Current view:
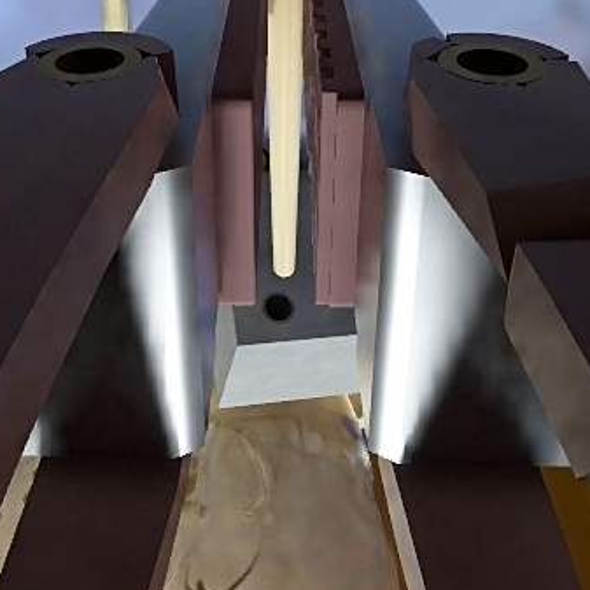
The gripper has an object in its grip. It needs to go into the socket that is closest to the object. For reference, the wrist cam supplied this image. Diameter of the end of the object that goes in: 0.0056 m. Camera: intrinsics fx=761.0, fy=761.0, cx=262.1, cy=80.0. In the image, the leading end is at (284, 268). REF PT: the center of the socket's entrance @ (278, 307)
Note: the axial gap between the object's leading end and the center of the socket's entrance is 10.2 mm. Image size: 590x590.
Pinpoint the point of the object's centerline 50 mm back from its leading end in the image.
(284, 169)

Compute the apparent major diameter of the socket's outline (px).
28 px

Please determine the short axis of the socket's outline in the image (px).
25 px

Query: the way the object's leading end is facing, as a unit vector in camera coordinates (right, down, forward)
[0.02, 0.60, 0.80]

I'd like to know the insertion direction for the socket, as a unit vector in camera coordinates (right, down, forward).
[-0.14, 0.64, 0.76]

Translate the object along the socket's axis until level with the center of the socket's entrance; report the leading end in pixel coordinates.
(277, 285)

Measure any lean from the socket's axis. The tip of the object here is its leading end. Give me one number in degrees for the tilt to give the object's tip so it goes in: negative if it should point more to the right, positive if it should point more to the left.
+8°

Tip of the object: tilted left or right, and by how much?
Right by 8°

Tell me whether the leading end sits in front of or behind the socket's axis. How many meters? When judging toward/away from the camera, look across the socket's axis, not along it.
Behind, 0.0058 m

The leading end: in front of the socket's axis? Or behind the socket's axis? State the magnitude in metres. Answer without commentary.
Behind, 0.0058 m

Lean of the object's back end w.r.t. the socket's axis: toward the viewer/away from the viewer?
Toward

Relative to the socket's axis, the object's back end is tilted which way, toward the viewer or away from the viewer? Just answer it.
Toward

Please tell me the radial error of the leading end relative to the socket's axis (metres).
0.0062 m
